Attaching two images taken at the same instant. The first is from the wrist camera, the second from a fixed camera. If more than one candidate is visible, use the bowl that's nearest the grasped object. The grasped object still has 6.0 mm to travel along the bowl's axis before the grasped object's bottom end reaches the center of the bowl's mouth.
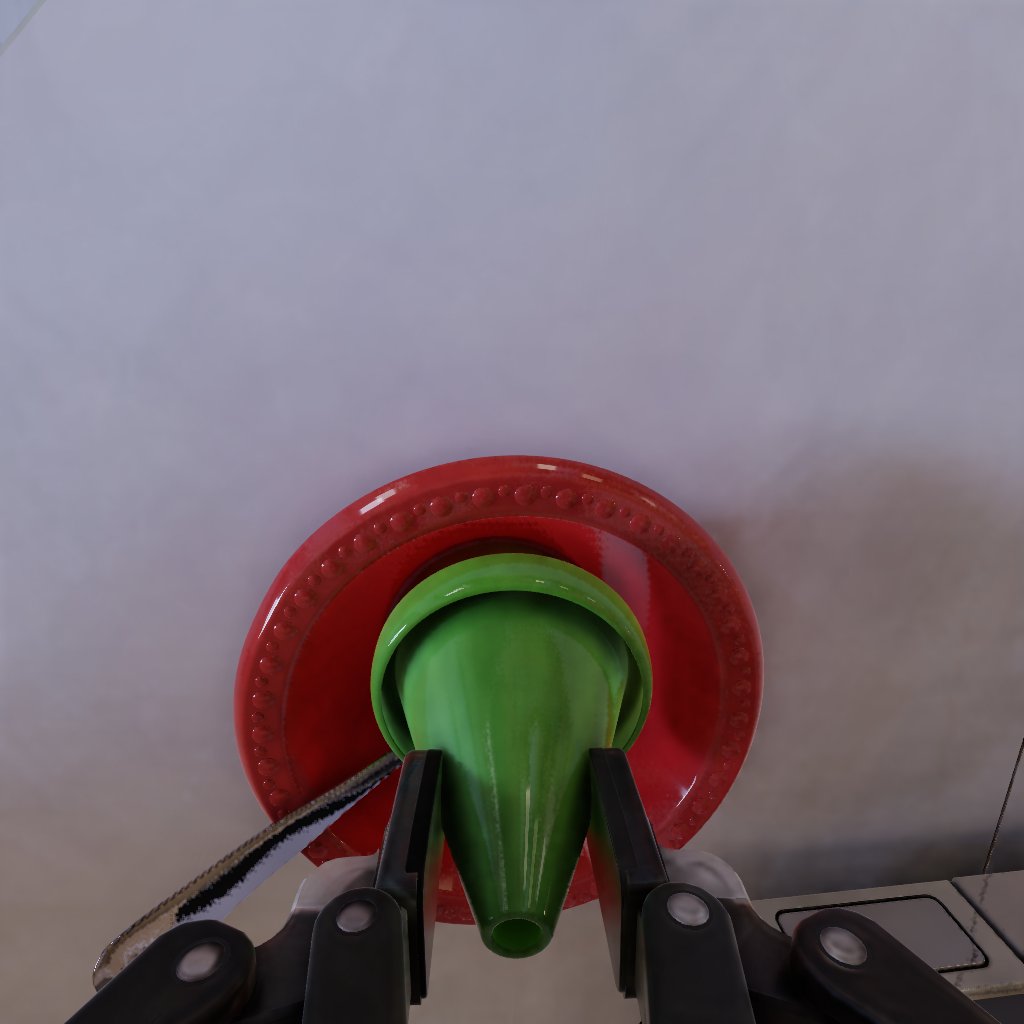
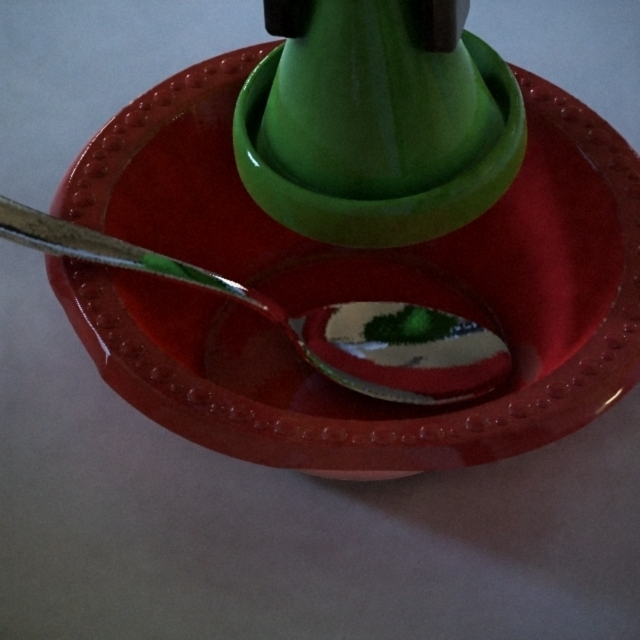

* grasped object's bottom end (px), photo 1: [511, 670]
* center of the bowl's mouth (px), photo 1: [512, 728]
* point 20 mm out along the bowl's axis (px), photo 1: [521, 777]
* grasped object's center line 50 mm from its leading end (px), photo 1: [516, 835]
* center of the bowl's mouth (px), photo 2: [364, 223]
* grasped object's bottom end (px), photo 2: [380, 143]
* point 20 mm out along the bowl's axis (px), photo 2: [368, 159]
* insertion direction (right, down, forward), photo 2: [-0.03, 0.71, 0.71]
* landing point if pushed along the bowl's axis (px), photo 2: [379, 162]
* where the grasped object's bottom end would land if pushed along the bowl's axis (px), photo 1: [509, 658]

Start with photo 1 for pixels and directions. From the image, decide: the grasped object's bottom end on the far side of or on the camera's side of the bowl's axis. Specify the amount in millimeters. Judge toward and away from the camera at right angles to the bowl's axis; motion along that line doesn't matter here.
camera's side, 21.9 mm

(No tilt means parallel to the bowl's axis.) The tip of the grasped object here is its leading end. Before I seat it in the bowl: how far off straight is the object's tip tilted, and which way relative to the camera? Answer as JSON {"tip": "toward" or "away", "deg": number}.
{"tip": "toward", "deg": 5}

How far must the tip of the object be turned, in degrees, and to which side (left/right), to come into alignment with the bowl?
7 degrees, left

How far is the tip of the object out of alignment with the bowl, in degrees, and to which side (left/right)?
7 degrees, right

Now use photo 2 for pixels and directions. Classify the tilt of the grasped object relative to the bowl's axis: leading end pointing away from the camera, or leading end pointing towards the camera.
away

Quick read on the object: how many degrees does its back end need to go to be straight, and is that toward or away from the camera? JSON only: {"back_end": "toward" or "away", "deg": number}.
{"back_end": "away", "deg": 5}
